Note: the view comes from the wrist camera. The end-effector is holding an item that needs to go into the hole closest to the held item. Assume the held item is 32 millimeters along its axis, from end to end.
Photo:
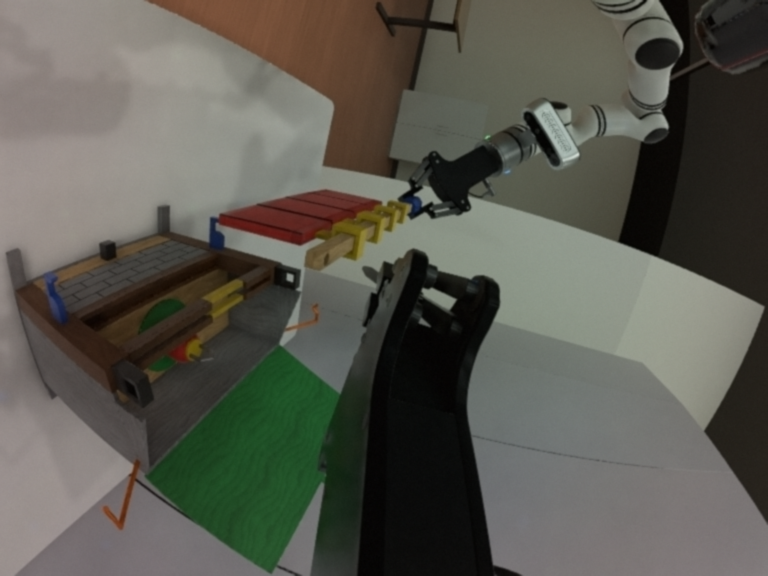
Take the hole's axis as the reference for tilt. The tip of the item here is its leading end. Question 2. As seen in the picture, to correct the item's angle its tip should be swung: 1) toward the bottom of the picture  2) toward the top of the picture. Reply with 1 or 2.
1
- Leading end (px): [362, 267]
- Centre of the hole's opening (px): [326, 259]
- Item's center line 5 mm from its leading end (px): [370, 272]
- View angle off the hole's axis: 70 degrees
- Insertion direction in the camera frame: [-0.95, -0.26, 0.17]
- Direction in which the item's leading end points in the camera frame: [-0.72, -0.54, 0.43]
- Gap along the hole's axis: 20.0 mm
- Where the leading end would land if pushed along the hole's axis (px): [325, 257]
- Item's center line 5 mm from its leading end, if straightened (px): [372, 270]
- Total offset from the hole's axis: 2.0 mm
